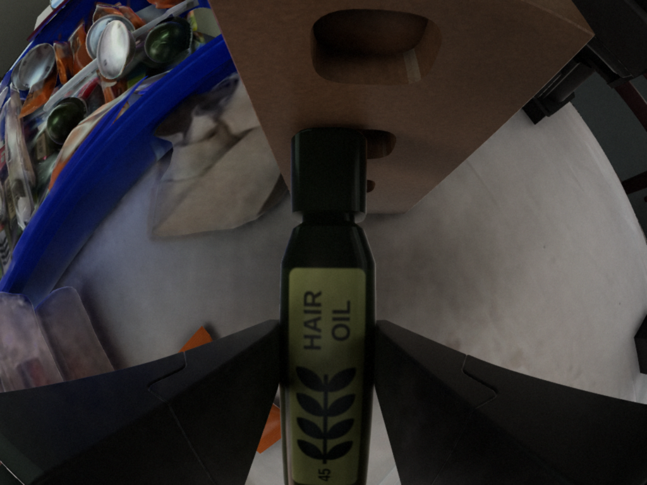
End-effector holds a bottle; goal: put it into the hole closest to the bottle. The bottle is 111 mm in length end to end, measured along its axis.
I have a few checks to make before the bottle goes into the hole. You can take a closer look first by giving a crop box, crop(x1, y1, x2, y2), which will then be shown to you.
crop(110, 50, 500, 440)
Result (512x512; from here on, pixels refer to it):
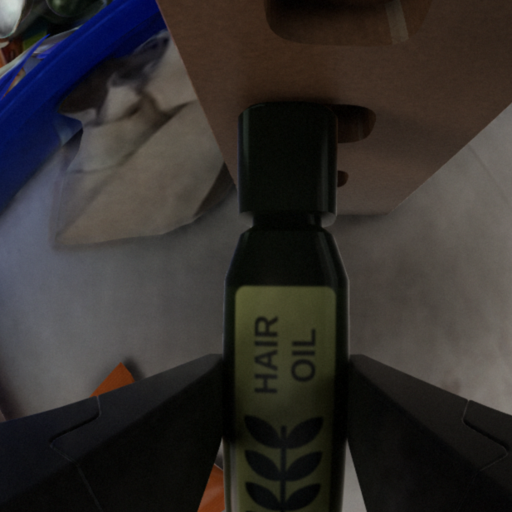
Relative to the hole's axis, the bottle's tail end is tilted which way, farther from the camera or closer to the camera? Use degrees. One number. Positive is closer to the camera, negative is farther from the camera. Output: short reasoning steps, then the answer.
If it were straight, the bottle would be seen about 62° from end-on
It's seen about 62° from end-on
Its tail end leans 62 - 62 = 0°
=> 0
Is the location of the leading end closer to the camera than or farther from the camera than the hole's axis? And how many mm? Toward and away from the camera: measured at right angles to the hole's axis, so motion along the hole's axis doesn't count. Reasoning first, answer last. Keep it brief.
Leading end at [288, 118], hole at [323, 125]
Gap along the axis ≈ 1.3 mm
Pushed straight in, it lands at [288, 114]
Its miss has a component of 12.0 px closer to the camera
Scale that way ≈ 1.86 px/mm
Offset = 12.0 / 1.86 = 6.5 mm
=> 6.5 mm closer
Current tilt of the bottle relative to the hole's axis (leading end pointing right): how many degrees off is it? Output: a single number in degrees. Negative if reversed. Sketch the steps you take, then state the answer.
Leading end at [288, 118]
50 mm back along its center line: [286, 336]
If it were straight, that would be at [288, 336]
The difference has a component of 2.0 px left
At about 4.68 px/mm, that's 2.0 / 4.68 = 0.4 mm
Its tail end leans asin(0.4 / 50) = 0° that way
=> 0
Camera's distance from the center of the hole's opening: 9.6 cm
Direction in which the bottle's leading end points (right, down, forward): [0.01, -0.99, 0.12]
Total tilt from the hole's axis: 1°
